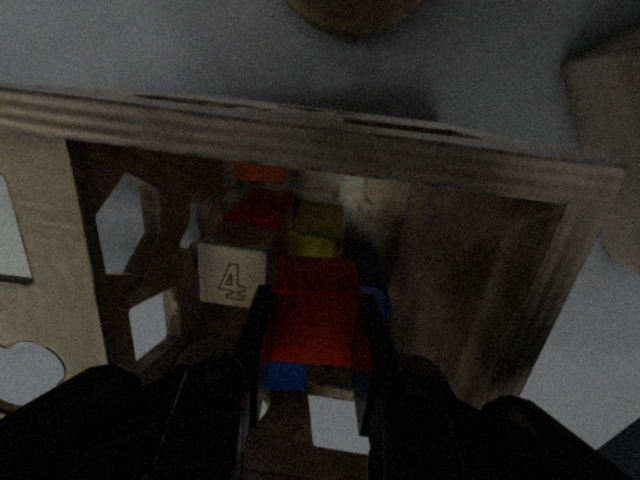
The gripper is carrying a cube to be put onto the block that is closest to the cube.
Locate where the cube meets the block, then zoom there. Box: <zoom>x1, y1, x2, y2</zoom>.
<zoom>240, 190, 420, 370</zoom>
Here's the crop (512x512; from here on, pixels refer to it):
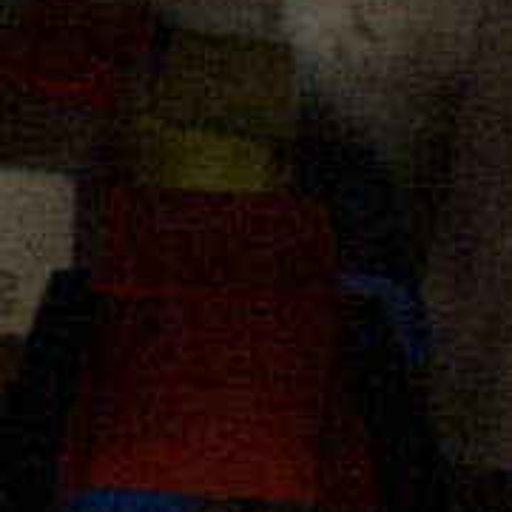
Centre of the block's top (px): (207, 200)
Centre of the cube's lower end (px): (213, 278)
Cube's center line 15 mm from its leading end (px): (211, 341)
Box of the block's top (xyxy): [122, 117, 298, 279]
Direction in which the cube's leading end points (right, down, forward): [0.01, -0.39, 0.92]
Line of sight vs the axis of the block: 27°
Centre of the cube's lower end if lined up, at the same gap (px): (187, 310)
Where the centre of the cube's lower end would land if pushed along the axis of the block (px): (229, 174)

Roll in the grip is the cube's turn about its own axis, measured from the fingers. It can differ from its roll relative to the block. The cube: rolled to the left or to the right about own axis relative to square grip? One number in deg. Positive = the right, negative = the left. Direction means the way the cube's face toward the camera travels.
-1

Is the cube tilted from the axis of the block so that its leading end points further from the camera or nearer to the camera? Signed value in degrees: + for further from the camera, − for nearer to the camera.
1

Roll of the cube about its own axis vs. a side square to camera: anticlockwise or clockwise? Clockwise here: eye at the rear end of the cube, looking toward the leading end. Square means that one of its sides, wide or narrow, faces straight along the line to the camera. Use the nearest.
Clockwise

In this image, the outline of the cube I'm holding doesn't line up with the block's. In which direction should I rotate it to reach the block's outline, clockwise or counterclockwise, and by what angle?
Clockwise, 3°.

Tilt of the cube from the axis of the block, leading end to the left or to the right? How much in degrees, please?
3° left

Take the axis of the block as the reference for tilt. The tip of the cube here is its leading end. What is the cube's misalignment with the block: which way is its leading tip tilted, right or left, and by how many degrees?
Left, 3 degrees

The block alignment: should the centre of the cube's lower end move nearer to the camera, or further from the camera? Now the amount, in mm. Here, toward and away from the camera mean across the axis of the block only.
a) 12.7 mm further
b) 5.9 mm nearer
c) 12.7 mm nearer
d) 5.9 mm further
d

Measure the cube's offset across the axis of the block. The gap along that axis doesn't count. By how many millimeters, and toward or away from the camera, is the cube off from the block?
5.9 mm toward the camera.
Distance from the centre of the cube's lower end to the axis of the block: 6.7 mm
